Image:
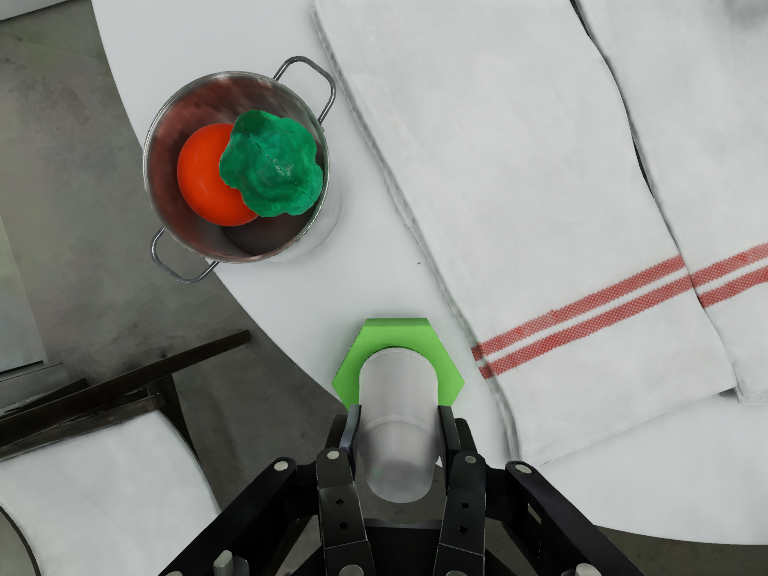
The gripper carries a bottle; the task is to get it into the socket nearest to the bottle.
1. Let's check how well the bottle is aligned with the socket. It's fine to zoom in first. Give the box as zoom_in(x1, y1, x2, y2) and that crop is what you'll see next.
zoom_in(270, 290, 500, 520)
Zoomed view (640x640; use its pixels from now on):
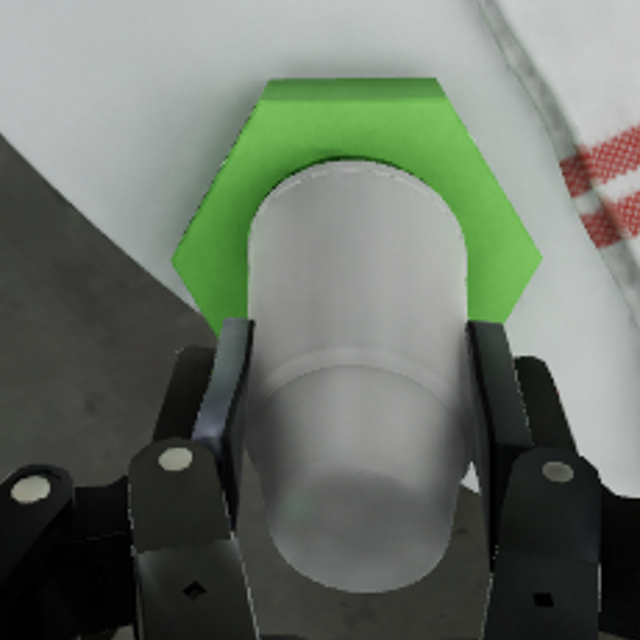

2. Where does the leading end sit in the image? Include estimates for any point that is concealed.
x=356, y=253

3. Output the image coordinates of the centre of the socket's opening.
x=355, y=260

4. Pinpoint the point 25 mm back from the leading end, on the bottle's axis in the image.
x=357, y=328

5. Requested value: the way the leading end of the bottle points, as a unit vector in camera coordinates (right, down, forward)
[0.03, -0.32, 0.95]

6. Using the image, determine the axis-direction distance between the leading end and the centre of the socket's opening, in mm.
7.4 mm

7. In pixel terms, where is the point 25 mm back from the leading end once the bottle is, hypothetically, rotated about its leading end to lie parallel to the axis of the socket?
x=358, y=295

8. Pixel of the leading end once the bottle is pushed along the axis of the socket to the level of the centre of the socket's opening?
x=356, y=243

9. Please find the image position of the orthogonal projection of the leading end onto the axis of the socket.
x=355, y=271

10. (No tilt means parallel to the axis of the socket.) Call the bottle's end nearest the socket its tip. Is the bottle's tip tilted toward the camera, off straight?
Yes.

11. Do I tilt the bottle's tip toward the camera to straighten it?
No.

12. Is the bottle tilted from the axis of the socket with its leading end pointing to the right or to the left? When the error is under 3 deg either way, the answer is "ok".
ok

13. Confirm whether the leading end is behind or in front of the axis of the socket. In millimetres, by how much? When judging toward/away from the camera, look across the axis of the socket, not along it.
in front, 3.7 mm
